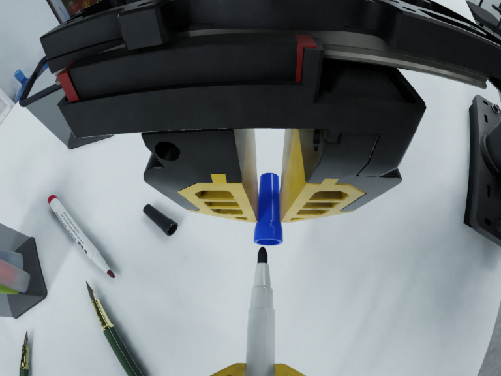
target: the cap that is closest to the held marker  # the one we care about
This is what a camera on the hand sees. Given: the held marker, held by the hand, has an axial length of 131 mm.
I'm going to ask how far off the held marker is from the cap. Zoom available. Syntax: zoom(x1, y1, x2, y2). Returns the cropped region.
zoom(210, 220, 310, 320)
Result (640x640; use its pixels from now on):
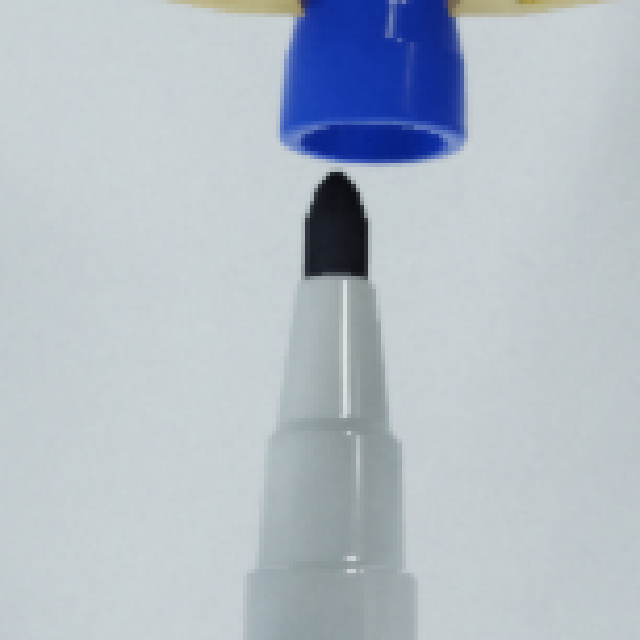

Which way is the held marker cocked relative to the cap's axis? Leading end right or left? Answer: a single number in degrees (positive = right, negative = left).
-1

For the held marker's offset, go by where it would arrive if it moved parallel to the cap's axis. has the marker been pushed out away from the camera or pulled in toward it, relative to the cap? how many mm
pulled in toward the camera, 2 mm

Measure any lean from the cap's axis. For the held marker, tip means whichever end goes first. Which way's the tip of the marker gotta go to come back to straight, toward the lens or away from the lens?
Toward

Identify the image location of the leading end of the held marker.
(337, 172)

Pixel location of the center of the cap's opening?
(373, 144)

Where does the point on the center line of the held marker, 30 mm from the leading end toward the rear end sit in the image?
(330, 590)

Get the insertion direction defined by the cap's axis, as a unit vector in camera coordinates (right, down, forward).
[0.05, -0.89, 0.45]

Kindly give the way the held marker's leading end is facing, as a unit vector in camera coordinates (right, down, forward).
[0.03, -0.82, 0.57]

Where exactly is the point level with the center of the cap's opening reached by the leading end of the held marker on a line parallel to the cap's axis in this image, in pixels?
(338, 135)

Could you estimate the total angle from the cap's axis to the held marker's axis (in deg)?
9°
